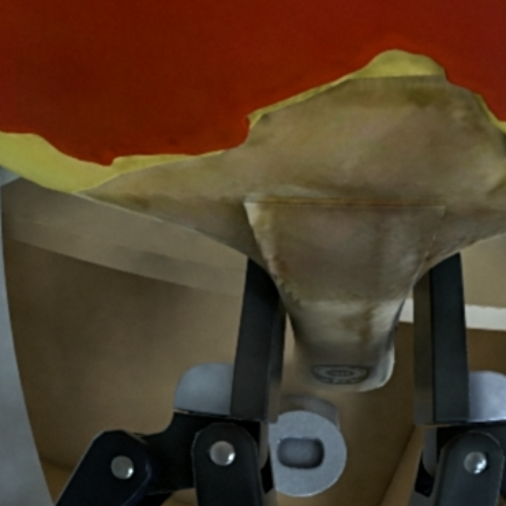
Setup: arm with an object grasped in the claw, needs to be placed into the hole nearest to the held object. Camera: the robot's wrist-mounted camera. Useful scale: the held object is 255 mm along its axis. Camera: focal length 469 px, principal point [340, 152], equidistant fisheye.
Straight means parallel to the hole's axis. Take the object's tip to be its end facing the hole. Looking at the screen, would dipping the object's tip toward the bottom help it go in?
Yes

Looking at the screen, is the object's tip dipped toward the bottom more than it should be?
No

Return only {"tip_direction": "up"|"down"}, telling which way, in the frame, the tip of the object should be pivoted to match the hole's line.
{"tip_direction": "down"}

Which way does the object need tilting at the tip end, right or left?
Left

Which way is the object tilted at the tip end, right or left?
Right

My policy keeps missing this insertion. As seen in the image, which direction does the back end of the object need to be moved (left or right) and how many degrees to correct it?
Right, 6 degrees

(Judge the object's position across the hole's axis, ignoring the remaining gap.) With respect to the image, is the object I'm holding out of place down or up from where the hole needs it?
up

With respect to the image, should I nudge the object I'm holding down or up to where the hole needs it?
down

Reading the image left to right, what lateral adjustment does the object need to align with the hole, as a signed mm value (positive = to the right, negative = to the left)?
-2.6 mm

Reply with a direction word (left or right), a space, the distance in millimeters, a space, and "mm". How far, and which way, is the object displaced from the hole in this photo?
right 2.6 mm

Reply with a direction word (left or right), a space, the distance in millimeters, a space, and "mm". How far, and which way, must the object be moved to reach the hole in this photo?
left 2.6 mm
